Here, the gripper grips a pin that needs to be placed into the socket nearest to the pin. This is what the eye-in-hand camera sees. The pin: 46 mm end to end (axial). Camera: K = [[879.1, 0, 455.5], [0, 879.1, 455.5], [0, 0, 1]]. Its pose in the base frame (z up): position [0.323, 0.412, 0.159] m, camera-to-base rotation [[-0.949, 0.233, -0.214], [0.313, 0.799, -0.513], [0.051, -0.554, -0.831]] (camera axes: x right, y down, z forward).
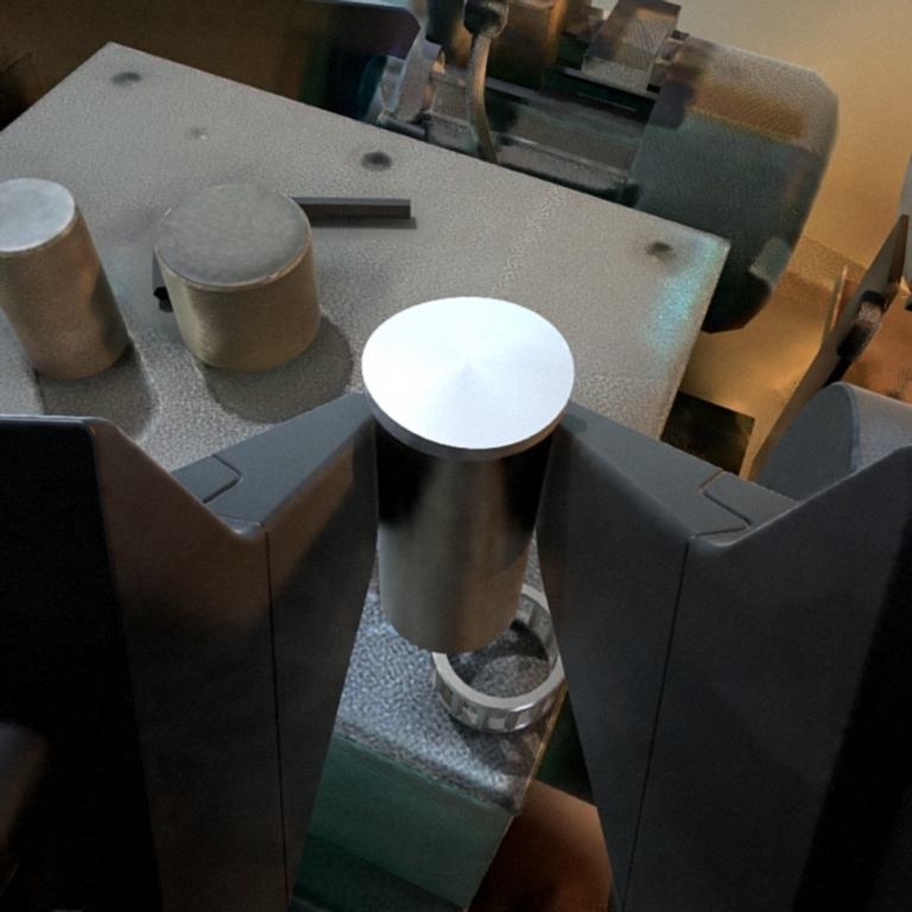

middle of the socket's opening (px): (501, 640)
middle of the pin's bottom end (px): (449, 592)
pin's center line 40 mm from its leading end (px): (465, 401)
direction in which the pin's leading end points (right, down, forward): [-0.05, 0.63, 0.78]
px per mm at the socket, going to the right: 5.7
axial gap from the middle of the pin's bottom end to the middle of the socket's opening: 0.0315 m
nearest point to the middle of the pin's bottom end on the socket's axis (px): (522, 559)
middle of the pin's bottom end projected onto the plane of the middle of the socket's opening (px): (441, 670)
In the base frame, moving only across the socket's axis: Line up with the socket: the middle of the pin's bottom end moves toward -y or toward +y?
-y
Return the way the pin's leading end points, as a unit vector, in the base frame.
[0.03, 0.09, -1.00]
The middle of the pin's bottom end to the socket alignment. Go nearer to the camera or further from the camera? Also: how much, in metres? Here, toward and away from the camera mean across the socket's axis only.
further, 0.0073 m
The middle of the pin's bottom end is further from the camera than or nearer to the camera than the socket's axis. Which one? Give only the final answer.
nearer
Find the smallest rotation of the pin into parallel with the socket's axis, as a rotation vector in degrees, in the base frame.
[-5, 1, 0]
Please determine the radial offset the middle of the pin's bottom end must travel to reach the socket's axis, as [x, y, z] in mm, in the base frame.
[-11.8, -1.9, 0.0]
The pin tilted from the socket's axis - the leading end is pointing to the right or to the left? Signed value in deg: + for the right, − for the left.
1
